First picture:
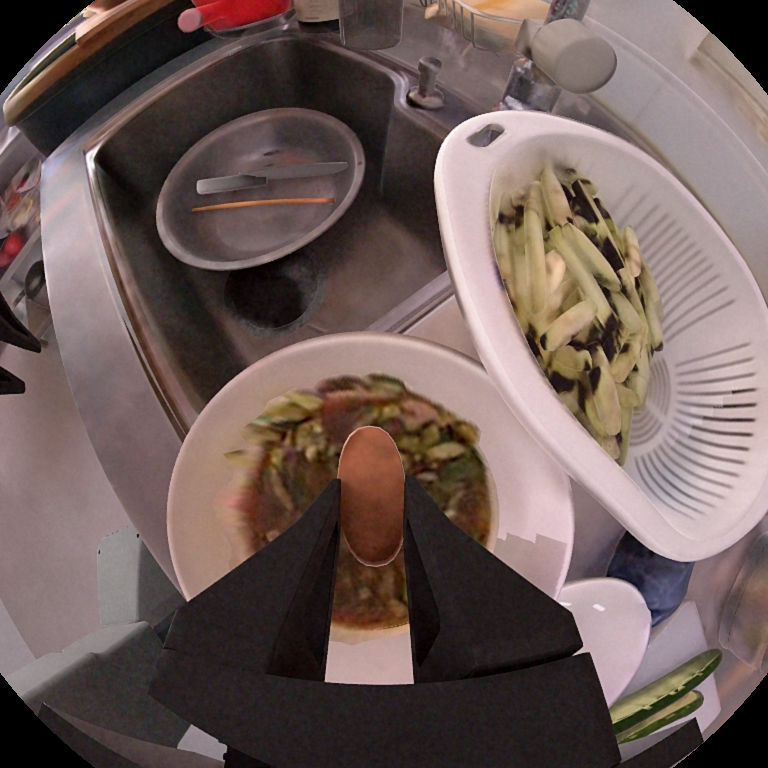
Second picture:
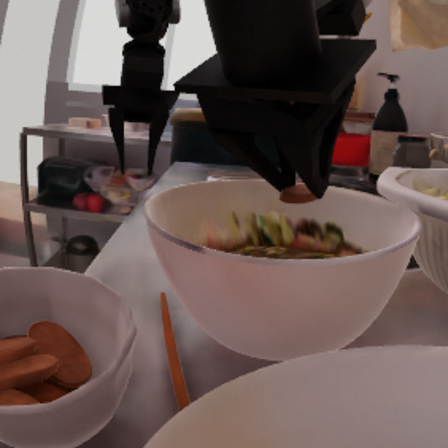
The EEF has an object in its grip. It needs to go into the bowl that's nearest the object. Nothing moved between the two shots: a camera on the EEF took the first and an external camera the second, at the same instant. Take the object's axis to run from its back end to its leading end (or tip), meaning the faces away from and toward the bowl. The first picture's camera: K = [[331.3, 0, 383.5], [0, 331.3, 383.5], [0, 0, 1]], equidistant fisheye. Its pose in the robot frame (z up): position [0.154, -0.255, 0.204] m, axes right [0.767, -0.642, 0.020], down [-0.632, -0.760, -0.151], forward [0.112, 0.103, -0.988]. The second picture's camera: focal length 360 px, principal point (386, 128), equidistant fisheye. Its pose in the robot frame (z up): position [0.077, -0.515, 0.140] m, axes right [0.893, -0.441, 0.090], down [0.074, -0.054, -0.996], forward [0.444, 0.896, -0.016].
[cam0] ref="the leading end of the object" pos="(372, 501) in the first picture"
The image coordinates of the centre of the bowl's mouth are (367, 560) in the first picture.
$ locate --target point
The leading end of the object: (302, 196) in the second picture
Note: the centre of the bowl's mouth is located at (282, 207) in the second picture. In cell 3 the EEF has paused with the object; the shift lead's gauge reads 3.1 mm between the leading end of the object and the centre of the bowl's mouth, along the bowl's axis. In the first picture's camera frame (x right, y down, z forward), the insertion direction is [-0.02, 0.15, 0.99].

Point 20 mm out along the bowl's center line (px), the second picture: (284, 176)
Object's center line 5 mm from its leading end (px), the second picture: (303, 189)
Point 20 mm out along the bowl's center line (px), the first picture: (365, 581)
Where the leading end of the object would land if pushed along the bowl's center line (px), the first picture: (372, 499)
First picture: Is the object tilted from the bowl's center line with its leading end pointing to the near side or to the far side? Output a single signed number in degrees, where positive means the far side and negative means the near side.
0.6
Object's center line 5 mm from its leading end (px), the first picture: (372, 503)
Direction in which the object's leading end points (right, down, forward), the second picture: [-0.09, 1.00, 0.00]
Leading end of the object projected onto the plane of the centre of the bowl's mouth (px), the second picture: (302, 201)
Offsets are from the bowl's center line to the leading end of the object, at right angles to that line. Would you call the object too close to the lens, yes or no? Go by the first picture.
Yes
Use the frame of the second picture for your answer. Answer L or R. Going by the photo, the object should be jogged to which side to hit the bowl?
L
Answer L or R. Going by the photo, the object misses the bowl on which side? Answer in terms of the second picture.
R
